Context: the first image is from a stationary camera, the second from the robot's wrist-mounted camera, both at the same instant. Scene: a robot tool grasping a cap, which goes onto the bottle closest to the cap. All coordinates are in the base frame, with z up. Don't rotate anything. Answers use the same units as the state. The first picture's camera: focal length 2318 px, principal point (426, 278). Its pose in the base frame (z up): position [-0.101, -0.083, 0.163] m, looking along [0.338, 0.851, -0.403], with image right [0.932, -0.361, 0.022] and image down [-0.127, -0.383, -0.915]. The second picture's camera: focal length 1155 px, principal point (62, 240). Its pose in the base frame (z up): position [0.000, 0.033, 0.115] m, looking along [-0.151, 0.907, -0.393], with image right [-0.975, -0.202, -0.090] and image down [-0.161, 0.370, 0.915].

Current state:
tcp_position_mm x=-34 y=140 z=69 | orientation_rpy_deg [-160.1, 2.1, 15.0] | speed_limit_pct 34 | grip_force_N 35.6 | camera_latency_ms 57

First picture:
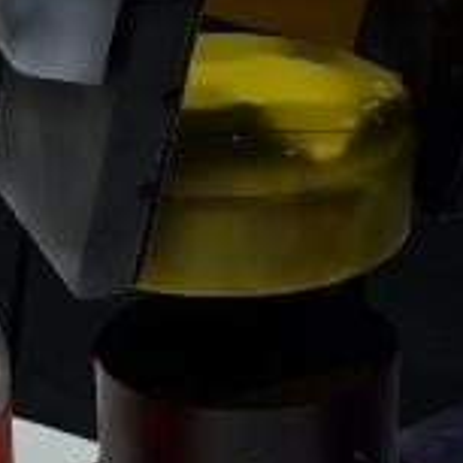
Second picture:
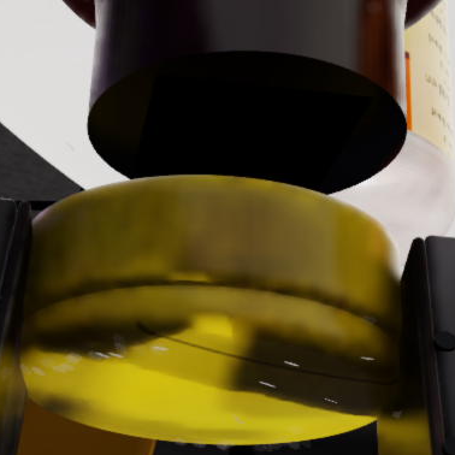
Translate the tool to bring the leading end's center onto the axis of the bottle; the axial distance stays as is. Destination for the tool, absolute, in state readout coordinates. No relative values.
x=-35 y=131 z=69
